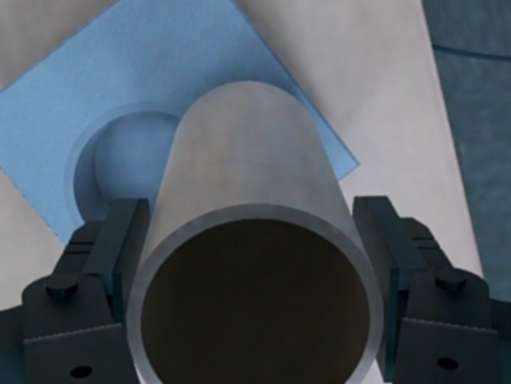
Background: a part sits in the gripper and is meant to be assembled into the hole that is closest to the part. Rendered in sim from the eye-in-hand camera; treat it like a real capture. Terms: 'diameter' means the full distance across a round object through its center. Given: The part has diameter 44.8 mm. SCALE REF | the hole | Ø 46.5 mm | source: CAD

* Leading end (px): (247, 153)
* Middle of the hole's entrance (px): (149, 185)
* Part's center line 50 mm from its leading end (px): (250, 217)
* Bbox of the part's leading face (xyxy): [173, 81, 320, 221]
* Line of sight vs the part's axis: 18 degrees
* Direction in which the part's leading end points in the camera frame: [-0.05, -0.25, 0.97]

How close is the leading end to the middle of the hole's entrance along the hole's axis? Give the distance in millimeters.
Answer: Can't tell exactly from nearly end-on: about 0 to 18 mm. A side view would settle it.
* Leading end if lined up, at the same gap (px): (147, 188)
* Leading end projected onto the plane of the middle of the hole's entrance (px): (246, 150)
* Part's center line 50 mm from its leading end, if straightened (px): (249, 187)

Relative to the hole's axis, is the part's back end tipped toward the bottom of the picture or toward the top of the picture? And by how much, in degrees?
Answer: Down, 9 degrees

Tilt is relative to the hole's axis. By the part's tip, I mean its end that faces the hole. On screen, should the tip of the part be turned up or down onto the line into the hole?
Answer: down

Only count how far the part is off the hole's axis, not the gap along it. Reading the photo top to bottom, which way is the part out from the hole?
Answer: Toward the top

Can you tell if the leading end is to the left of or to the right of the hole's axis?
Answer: Right

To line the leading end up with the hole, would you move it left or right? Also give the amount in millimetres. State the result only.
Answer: Left, 30.3 mm
